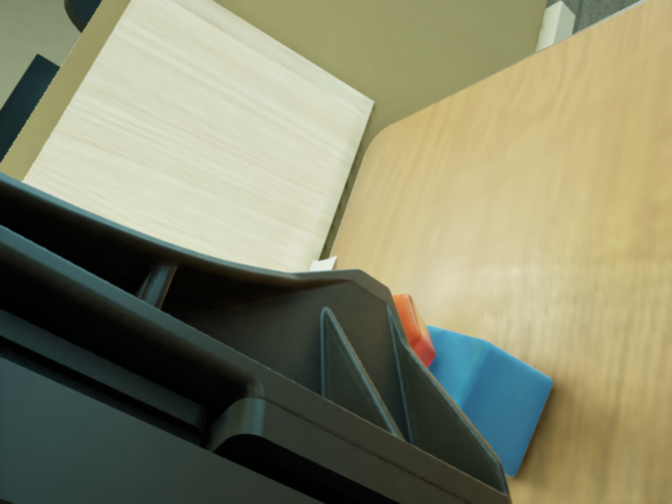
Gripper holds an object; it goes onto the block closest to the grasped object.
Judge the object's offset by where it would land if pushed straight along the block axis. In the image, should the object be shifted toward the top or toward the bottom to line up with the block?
Toward the bottom
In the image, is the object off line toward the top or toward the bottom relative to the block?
Toward the top
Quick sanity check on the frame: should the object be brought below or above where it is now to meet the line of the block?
Below
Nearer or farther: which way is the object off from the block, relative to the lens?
Farther
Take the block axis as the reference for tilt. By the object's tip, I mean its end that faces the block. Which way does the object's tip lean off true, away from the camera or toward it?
Away
